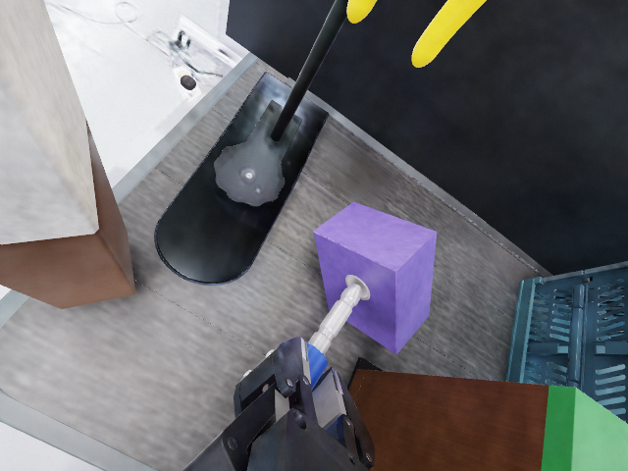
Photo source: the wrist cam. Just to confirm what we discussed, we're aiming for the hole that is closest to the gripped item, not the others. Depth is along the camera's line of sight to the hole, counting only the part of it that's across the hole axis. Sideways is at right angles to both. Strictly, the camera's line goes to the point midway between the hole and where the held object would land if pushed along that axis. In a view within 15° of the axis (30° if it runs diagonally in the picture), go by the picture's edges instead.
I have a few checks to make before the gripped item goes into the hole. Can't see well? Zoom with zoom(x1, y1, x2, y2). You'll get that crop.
zoom(290, 240, 390, 340)
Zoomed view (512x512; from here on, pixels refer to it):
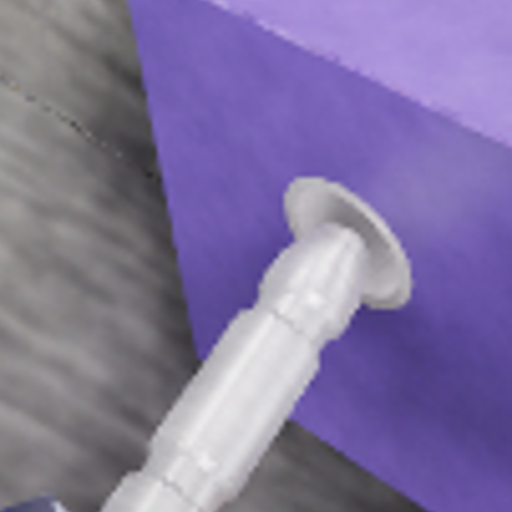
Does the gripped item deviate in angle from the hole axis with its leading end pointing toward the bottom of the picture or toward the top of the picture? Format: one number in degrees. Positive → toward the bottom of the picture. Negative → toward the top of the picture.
-11
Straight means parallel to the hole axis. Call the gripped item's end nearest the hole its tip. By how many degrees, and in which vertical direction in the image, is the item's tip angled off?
11° up
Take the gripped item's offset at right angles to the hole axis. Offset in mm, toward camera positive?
4.2 mm
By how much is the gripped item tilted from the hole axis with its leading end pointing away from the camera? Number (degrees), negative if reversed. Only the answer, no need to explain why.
+1
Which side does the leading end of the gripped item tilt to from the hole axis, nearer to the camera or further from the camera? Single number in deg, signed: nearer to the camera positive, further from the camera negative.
-1
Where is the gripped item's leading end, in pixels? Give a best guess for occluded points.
(345, 241)
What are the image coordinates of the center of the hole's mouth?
(346, 243)
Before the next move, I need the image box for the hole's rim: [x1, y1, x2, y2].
[296, 189, 398, 297]
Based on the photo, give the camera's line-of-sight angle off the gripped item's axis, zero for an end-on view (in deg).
60 degrees
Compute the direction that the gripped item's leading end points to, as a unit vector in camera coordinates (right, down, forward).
[0.55, -0.63, 0.54]
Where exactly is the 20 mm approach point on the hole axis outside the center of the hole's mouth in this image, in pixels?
(248, 335)
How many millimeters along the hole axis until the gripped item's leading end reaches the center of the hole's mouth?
2.3 mm
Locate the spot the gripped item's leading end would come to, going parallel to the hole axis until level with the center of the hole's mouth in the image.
(355, 231)
